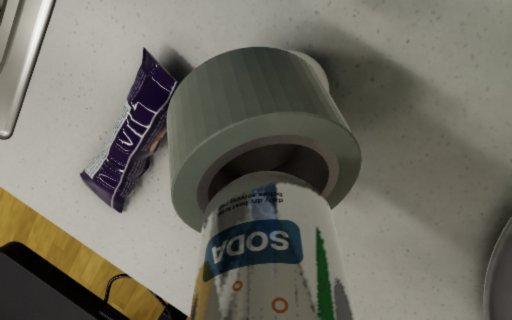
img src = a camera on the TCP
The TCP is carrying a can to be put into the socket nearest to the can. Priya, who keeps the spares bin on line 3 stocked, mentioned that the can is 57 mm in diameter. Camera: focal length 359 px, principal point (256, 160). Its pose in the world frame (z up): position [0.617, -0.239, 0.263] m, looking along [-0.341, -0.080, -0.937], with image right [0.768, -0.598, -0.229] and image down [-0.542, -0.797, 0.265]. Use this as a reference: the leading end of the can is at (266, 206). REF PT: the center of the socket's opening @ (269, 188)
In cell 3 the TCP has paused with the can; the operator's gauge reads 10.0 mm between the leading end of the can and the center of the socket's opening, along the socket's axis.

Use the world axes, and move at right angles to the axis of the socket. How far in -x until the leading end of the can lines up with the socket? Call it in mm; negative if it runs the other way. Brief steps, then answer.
Move right ≈ 3.6 mm, along [0.89, -0.35, -0.29]
Move away from the camera ≈ 0.3 mm, along [-0.46, -0.69, -0.57]
x: 3.6 × 0.89 + 0.3 × -0.46 = 3.1 mm
Answer: -3.1
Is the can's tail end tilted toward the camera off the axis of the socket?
Yes
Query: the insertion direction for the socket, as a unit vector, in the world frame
[0.00, 0.64, -0.77]
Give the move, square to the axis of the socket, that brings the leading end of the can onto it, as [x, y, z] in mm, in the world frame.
[3.1, -1.5, -1.2]
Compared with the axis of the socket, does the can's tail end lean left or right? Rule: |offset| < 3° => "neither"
Left
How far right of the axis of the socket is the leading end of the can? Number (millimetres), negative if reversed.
-3.6
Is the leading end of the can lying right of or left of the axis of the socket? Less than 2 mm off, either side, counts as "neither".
Left
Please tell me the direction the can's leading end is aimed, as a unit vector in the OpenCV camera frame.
[-0.01, -0.64, 0.77]
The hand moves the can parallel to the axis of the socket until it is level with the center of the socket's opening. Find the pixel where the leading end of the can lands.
(262, 190)
